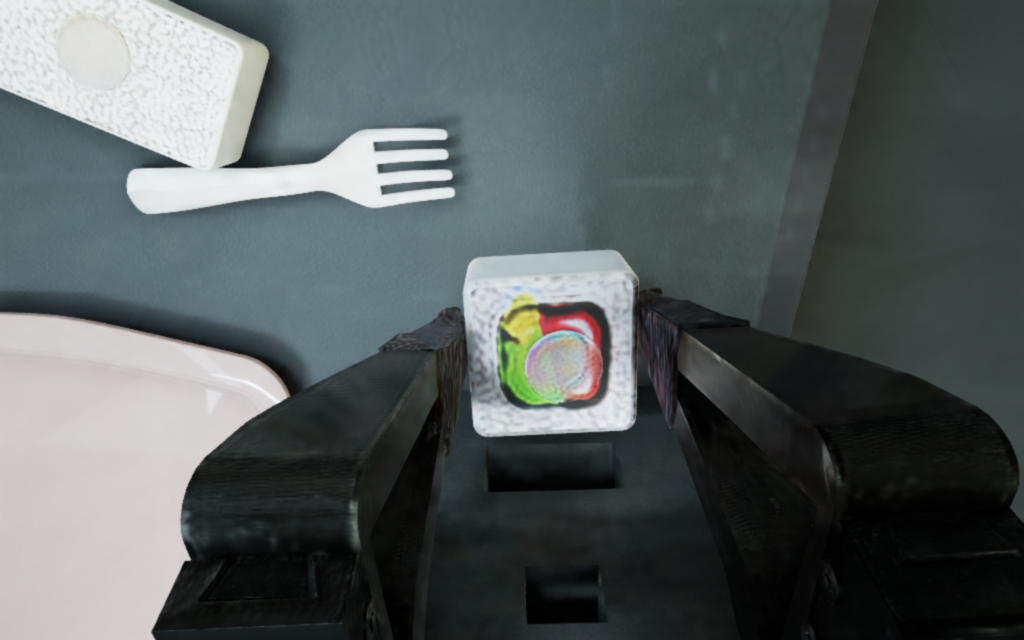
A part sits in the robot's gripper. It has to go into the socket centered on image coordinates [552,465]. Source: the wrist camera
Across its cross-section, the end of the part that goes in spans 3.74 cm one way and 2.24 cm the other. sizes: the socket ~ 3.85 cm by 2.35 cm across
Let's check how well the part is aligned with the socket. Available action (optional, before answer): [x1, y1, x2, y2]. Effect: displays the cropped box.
[340, 90, 890, 640]
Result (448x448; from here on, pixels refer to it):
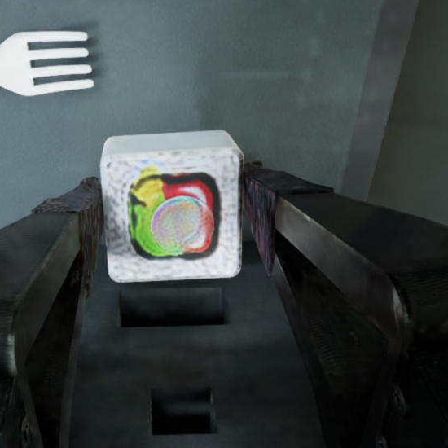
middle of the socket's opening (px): (173, 306)
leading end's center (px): (173, 265)
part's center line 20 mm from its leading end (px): (171, 202)
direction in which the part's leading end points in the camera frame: [0.04, 0.95, 0.31]
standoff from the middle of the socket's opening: 26.3 mm
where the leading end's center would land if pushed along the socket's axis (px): (173, 338)
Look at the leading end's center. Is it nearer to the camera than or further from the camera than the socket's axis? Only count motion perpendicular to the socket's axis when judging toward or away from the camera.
nearer
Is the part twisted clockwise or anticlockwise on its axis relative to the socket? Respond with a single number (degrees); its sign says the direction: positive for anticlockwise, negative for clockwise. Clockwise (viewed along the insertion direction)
0.9
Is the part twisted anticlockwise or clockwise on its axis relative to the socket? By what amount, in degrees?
0.9 degrees anticlockwise
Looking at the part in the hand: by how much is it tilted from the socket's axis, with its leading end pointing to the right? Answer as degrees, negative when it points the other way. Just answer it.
0.8
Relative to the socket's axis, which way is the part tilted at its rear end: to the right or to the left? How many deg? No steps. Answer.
0.8 degrees left
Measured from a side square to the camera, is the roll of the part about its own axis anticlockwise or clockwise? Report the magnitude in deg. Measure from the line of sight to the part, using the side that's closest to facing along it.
3.2 degrees anticlockwise
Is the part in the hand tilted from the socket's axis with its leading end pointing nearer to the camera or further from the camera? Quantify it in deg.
2.8 degrees nearer
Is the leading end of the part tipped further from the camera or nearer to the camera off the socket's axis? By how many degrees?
2.8 degrees nearer
